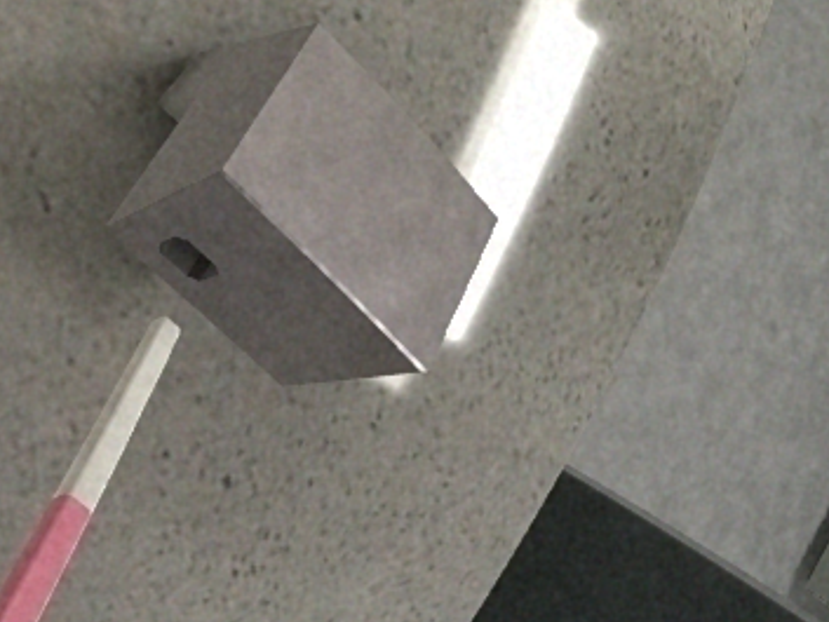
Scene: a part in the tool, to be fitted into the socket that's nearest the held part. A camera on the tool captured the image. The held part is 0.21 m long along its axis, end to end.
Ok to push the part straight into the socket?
No. Tilt the part's tail end 4° left and 16° to the far side, pivoting on its leading end. Move the part 3 mm left and 4 mm to the far side. Then slide it straight in.

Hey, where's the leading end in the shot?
(167, 323)

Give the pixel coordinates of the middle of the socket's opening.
(187, 259)

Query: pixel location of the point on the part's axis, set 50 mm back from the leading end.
(43, 559)

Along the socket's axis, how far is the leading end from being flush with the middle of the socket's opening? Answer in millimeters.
15 mm

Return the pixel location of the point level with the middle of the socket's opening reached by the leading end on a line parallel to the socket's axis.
(208, 261)
